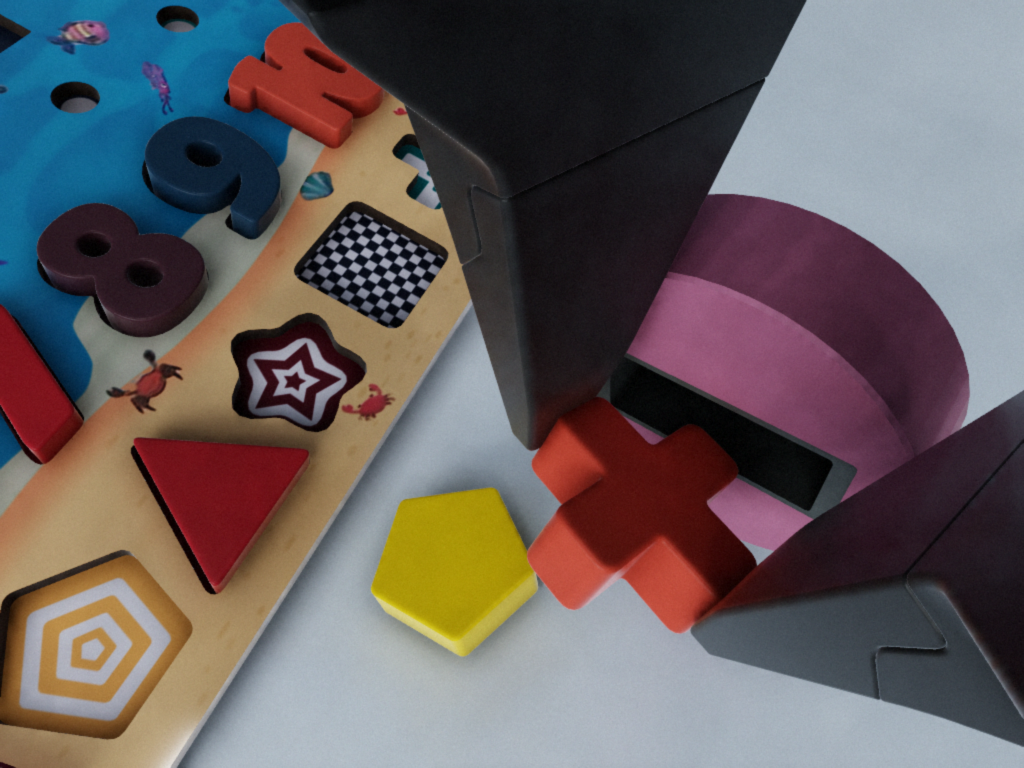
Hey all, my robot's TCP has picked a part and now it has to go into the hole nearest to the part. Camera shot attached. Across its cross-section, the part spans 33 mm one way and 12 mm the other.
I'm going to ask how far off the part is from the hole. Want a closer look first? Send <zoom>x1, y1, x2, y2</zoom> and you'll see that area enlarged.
<zoom>450, 198, 1020, 768</zoom>
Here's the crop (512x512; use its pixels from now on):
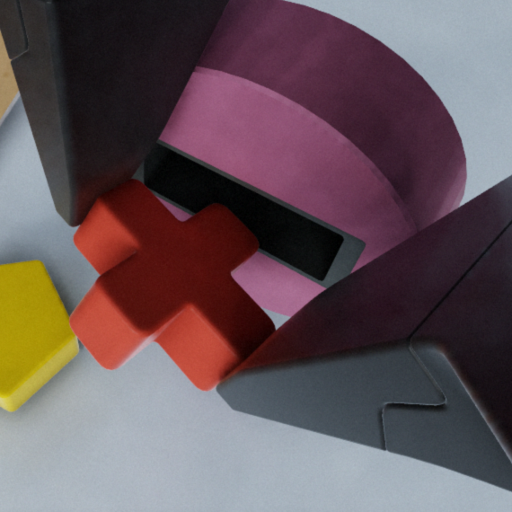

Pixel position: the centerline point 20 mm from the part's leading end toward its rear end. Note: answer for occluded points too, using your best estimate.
(154, 290)

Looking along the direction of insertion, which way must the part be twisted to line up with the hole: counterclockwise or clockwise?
counterclockwise

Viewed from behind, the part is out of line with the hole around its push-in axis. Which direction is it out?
Clockwise

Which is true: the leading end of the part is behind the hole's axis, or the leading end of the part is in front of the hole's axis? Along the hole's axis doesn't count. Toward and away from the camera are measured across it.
behind

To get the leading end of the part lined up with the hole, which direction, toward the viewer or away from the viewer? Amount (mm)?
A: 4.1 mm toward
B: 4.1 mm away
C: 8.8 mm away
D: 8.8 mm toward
A

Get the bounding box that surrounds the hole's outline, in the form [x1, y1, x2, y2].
[143, 136, 345, 282]

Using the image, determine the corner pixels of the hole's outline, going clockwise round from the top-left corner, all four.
(144, 136), (345, 237), (322, 282), (143, 185)

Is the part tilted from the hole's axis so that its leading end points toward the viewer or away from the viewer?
away

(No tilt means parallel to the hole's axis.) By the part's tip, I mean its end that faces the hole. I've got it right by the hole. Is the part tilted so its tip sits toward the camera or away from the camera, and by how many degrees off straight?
Tip away from the camera, 21.0°

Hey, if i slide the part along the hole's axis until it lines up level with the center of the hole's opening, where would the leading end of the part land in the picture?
(235, 224)

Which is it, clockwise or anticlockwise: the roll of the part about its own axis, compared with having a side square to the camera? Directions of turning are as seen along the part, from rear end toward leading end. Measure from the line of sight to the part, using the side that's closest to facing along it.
anticlockwise

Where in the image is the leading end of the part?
(224, 240)

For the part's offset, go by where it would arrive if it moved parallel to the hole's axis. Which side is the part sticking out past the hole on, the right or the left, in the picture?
right

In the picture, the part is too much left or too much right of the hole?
Too much right

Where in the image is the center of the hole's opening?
(232, 208)

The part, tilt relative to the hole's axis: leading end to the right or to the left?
right

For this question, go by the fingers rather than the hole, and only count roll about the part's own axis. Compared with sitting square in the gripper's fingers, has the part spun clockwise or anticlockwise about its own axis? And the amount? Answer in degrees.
1.0° clockwise

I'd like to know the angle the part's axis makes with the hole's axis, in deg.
24.3
